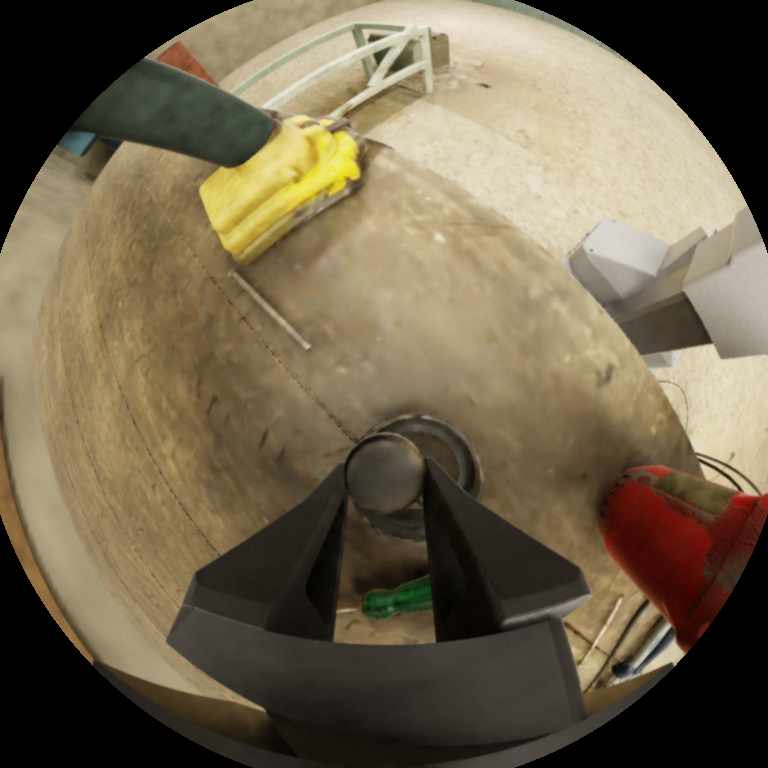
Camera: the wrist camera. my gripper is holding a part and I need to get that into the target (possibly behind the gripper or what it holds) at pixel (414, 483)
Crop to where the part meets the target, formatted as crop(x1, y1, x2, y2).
crop(260, 290, 560, 590)
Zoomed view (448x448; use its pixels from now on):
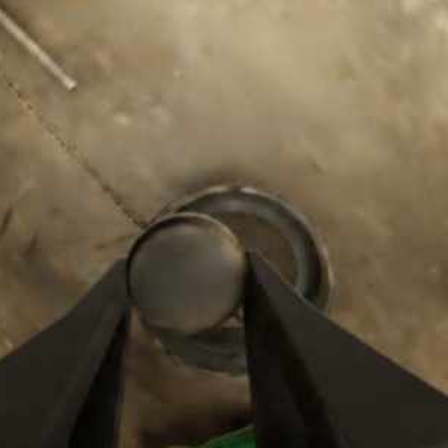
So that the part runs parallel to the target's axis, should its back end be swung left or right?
left
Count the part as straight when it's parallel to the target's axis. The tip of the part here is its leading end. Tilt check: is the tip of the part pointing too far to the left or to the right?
left
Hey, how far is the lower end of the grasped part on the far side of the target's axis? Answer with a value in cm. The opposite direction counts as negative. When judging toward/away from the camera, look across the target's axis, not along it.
-0.46
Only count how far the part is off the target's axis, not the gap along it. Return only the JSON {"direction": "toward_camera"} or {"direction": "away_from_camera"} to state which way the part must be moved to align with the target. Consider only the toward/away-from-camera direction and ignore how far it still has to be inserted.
{"direction": "away_from_camera"}
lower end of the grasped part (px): (187, 268)
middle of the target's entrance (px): (230, 288)
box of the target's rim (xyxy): [135, 191, 328, 372]
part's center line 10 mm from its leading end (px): (187, 279)
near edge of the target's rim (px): (266, 196)
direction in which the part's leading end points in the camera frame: [0.01, 0.04, 1.00]
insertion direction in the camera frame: [0.17, 0.02, 0.98]
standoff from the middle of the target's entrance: 1.01 cm
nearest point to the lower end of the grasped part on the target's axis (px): (227, 300)
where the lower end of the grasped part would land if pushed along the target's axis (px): (192, 259)
